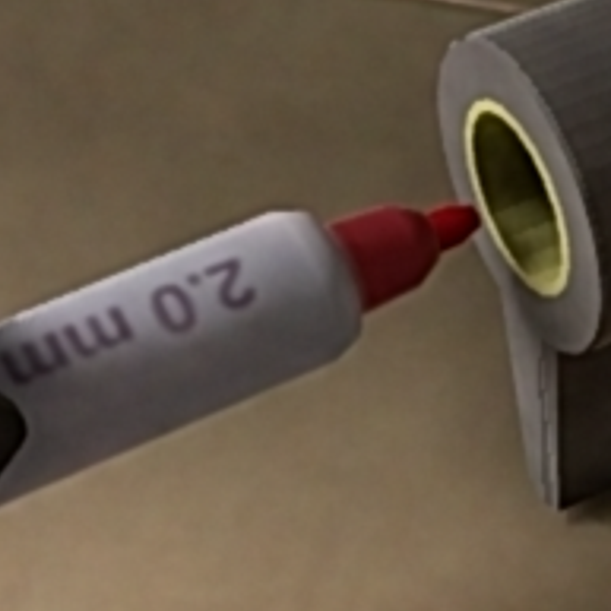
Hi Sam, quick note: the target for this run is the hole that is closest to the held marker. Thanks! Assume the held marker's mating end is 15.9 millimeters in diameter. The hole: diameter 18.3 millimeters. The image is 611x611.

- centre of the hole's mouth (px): [515, 199]
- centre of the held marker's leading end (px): [479, 214]
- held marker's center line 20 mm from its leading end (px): [302, 288]
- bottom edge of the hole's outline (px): [550, 286]
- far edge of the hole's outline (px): [486, 210]
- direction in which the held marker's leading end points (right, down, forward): [0.86, -0.39, 0.34]
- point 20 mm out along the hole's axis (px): [333, 270]
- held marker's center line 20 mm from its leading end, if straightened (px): [300, 284]
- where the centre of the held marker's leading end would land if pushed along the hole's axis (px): [493, 208]
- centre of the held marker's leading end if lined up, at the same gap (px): [501, 204]

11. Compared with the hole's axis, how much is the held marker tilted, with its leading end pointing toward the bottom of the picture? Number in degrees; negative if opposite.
-1

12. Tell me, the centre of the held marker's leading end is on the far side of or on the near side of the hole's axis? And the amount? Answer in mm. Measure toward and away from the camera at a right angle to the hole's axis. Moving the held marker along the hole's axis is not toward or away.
7.2 mm to the far side

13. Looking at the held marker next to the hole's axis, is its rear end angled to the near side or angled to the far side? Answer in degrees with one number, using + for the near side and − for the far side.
-1
